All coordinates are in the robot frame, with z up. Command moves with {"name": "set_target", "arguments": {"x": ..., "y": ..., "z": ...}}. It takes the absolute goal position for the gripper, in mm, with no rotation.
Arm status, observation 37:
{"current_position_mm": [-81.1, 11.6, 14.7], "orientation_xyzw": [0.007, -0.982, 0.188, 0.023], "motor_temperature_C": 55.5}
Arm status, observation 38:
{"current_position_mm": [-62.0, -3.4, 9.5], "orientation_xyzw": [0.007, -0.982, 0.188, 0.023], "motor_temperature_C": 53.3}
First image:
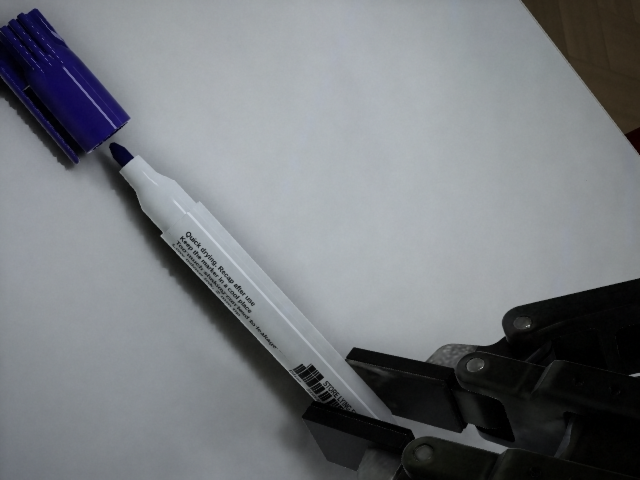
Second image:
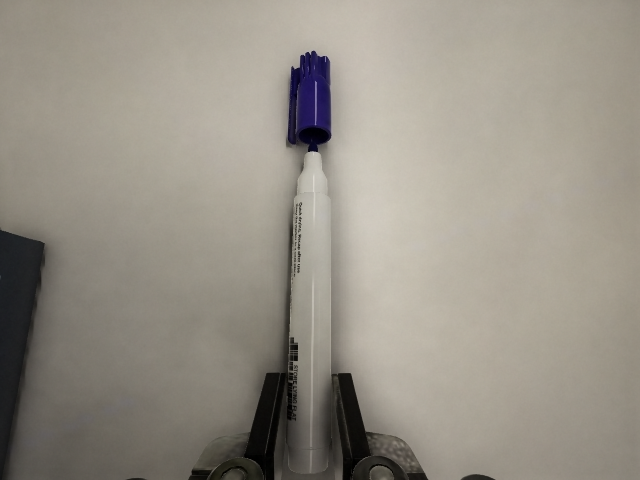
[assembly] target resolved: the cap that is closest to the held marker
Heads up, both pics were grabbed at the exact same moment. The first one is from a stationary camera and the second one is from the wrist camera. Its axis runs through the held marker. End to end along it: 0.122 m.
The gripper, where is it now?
[-62.0, -3.4, 9.5]
